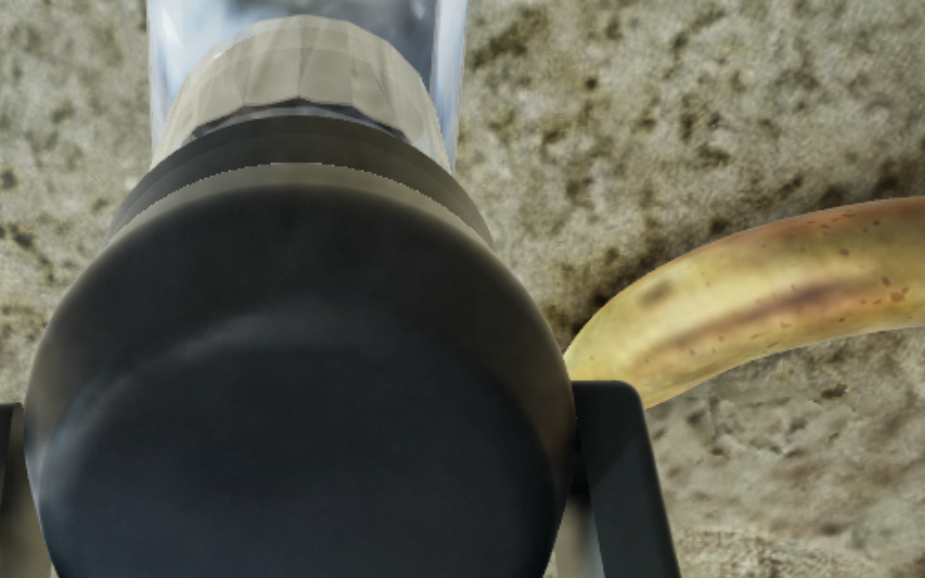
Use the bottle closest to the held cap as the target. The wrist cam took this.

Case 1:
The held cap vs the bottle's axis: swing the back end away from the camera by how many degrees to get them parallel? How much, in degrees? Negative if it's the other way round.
1
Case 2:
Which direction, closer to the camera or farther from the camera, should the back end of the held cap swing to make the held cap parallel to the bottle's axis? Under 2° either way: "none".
none
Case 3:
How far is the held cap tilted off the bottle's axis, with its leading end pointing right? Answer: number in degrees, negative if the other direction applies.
-1
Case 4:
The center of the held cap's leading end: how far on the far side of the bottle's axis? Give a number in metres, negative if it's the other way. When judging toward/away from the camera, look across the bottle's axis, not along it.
-0.0029
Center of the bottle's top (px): [294, 260]
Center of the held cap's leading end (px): [294, 307]
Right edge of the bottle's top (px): [460, 267]
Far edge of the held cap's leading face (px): [286, 473]
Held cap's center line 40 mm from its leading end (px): [291, 523]
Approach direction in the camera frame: [0.12, -0.48, 0.87]
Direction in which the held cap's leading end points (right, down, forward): [0.10, -0.46, 0.88]
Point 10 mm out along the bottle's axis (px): [292, 296]
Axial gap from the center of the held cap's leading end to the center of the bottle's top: 0.0182 m
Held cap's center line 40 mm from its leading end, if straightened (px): [283, 529]
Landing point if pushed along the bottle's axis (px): [297, 240]
